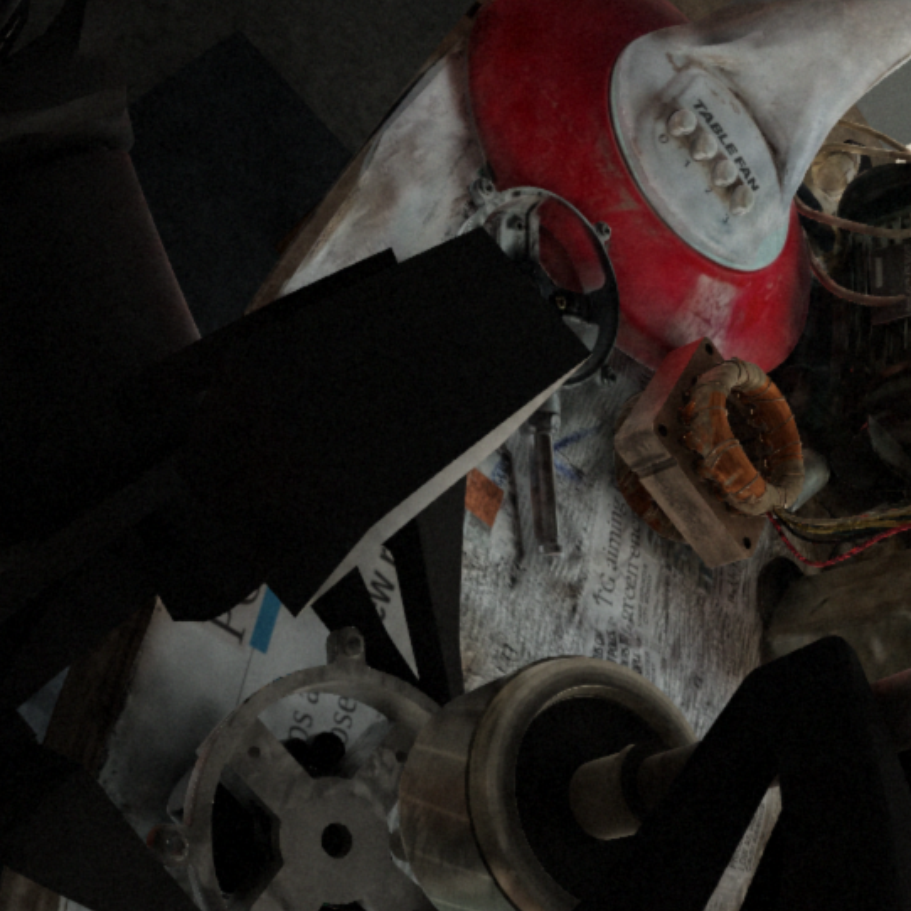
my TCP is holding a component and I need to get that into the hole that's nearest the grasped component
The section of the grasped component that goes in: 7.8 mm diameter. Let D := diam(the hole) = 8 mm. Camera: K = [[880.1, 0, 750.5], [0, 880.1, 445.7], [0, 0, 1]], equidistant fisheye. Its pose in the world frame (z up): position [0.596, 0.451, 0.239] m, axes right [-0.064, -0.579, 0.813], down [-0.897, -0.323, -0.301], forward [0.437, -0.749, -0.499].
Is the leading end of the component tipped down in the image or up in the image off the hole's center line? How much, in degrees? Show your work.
Leading end at x=406, y=843
50 mm back along its center line: x=544, y=814
If it were straight, that would be at x=574, y=847
The difference has a component of 32.8 px up in the image
At about 6.06 px/mm, that's 32.8 / 6.06 = 5.4 mm
Its rear end leans asin(5.4 / 50) = 6° that way, so its leading end points down in the image
=> Down, 6°

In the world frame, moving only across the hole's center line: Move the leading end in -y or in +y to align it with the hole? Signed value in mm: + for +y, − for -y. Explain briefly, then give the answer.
Move down in the image ≈ 0.2 mm, along [-1.00, 0.00, 0.00]
Move away from the camera ≈ 0.3 mm, along [0.00, -1.00, 0.00]
y: 0.2 × 0.0 + 0.3 × -1.0 = -0.3 mm
=> -0.3

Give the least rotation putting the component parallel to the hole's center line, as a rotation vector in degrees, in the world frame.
[7, -6, 0]

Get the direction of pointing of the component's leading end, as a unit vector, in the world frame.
[-0.11, -0.12, -0.99]

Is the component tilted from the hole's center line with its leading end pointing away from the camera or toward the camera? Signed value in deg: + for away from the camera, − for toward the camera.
7

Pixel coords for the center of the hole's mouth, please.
x=336, y=840

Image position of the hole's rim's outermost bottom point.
x=336, y=858

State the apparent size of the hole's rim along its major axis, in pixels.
35 px

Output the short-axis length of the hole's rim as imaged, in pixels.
30 px

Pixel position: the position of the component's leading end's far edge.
x=423, y=844

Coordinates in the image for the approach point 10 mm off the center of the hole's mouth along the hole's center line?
x=358, y=842

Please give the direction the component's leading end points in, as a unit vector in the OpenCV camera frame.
[-0.73, 0.43, 0.53]

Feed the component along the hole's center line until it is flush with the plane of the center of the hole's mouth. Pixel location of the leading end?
x=335, y=839
